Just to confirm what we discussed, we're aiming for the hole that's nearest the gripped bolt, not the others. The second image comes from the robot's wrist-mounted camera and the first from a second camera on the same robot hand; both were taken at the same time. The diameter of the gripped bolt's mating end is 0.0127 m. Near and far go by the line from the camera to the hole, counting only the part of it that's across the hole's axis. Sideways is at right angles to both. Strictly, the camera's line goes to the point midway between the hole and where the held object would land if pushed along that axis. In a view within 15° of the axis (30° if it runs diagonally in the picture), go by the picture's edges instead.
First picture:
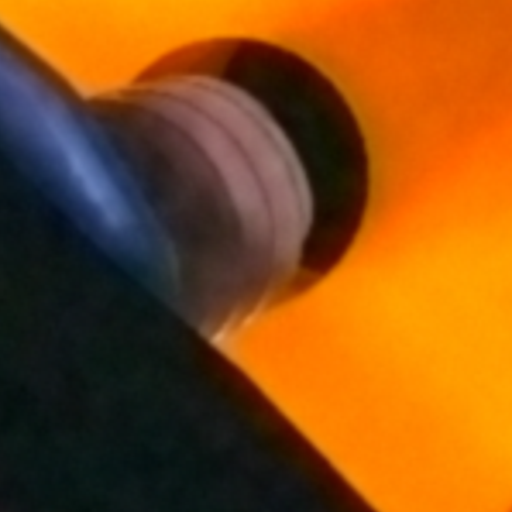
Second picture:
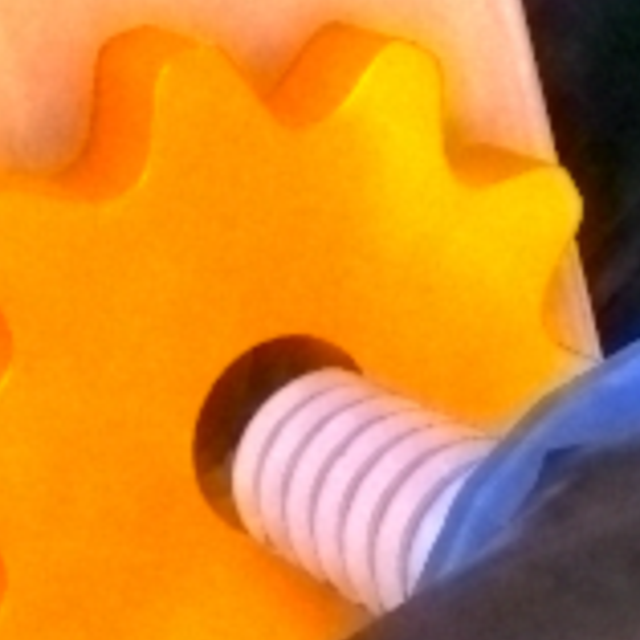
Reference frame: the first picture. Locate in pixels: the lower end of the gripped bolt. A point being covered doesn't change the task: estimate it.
(207, 182)
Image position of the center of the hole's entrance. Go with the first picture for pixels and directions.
(231, 172)
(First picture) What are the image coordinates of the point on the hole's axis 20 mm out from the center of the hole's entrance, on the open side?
(102, 208)
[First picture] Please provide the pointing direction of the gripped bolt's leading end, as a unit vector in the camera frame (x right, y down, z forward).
[0.54, -0.09, 0.84]
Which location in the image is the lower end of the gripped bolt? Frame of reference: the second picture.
(310, 449)
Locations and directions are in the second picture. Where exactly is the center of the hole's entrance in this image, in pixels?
(287, 436)
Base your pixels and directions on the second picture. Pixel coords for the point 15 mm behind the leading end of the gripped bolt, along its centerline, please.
(416, 504)
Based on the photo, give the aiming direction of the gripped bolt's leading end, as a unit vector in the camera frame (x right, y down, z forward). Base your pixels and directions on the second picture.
[-0.44, -0.10, 0.89]
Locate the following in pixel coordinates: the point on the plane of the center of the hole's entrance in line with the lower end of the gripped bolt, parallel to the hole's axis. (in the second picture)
(284, 435)
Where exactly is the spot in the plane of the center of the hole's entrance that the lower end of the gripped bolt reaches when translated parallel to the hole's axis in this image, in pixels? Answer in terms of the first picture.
(228, 176)
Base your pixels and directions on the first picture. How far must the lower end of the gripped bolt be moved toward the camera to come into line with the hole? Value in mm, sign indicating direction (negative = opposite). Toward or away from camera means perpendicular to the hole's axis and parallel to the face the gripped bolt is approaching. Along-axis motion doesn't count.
0.2
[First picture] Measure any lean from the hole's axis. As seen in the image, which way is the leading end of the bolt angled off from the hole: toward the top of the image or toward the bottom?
top
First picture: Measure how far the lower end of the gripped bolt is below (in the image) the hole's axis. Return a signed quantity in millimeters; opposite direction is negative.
0.2
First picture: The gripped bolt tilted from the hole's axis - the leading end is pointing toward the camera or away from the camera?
Toward
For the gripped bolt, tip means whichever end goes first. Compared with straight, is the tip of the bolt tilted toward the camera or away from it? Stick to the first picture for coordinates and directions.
The tip is tilted 5° toward the camera.
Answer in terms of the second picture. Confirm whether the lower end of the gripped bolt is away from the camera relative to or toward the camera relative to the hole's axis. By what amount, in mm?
Toward, 0.3 mm
